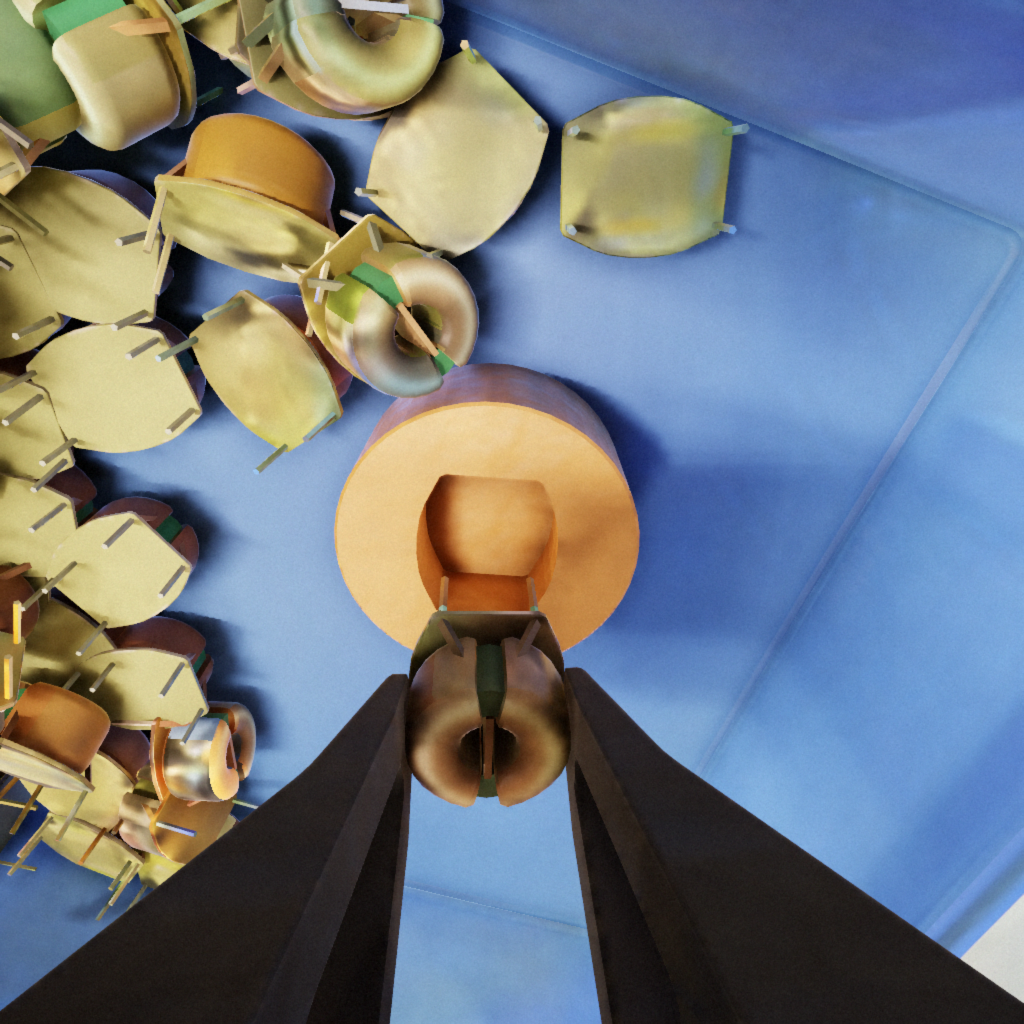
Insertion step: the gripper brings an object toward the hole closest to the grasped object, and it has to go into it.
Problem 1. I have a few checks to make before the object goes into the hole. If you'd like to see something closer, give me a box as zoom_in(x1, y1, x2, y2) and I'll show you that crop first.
zoom_in(250, 390, 680, 820)
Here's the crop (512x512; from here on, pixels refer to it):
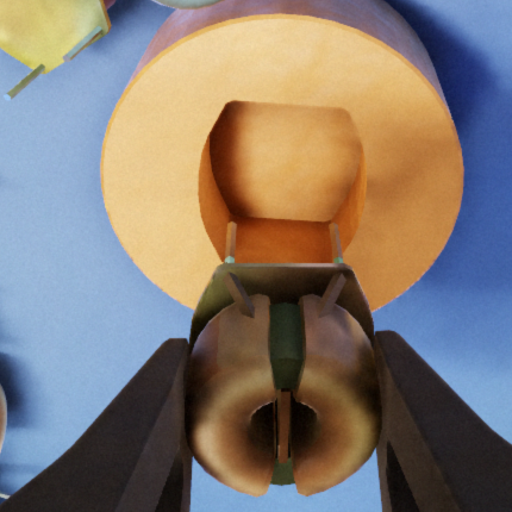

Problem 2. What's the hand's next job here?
Swing the object's tail end 3° left, pivoting on its leading end. Shift the object 7.6 mm closer to the camera. Then slide it straight in.

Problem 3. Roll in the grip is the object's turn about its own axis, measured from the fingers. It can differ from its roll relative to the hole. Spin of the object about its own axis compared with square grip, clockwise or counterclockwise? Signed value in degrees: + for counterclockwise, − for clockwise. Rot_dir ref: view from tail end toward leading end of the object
-3

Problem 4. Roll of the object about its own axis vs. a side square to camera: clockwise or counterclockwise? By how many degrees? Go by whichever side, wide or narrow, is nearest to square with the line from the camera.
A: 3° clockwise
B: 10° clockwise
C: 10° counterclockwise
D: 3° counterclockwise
A
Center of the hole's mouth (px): x=282, y=190
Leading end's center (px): x=280, y=299
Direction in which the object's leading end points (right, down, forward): [-0.05, -0.44, 0.90]
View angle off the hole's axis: 30°
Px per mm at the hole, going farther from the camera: 4.8
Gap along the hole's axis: 22.0 mm
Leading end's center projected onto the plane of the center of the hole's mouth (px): x=284, y=226
